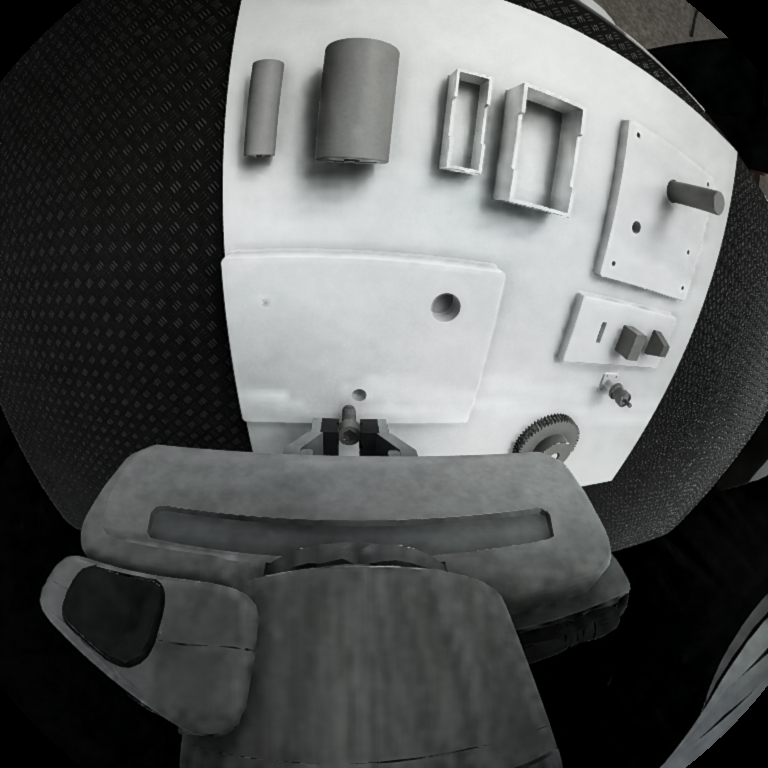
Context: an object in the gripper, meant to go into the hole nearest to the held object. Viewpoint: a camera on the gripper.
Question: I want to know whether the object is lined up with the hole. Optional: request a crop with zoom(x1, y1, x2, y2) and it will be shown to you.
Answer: zoom(300, 380, 400, 480)
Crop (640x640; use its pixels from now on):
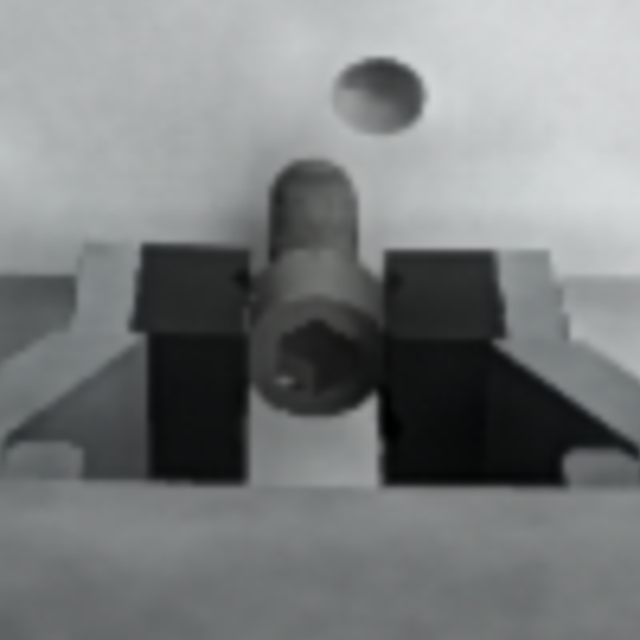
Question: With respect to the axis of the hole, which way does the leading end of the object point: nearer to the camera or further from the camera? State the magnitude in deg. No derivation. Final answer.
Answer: further, 9 degrees
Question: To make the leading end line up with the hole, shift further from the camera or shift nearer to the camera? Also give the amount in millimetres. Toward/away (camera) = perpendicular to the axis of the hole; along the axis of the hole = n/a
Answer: nearer, 9.2 mm
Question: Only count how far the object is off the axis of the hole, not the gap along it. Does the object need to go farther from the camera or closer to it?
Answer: Closer to the camera, by 9.2 mm.
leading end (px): (313, 195)
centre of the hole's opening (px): (377, 99)
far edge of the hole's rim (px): (379, 137)
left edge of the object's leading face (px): (270, 198)
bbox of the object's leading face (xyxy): [270, 157, 356, 232]
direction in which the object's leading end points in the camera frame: [-0.10, -0.42, 0.90]
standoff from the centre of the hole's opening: 2.4 mm
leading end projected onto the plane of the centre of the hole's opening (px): (312, 180)
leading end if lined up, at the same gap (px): (378, 113)
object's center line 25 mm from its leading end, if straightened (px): (320, 373)
